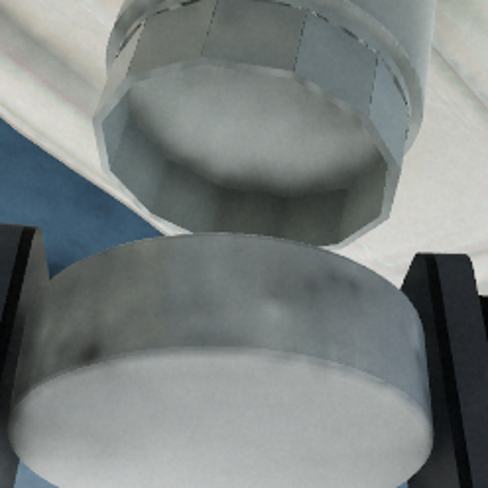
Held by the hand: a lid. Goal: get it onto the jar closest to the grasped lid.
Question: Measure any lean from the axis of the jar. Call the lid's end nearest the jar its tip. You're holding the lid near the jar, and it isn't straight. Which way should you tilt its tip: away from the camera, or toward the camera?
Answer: toward

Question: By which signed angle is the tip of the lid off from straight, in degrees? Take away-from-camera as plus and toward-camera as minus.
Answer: +3°

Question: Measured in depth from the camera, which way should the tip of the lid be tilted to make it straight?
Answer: Toward the camera

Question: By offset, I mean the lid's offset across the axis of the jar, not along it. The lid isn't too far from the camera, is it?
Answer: Yes, it is.

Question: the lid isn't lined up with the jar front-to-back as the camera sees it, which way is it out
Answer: back, away from the camera

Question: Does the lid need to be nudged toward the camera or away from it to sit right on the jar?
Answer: Toward it

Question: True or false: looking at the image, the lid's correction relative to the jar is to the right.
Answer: False

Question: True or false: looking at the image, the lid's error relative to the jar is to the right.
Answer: True

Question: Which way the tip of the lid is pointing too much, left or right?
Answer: It points too much to the left.

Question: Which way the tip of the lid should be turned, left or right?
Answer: It should be turned to the right.

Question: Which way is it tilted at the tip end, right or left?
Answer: left
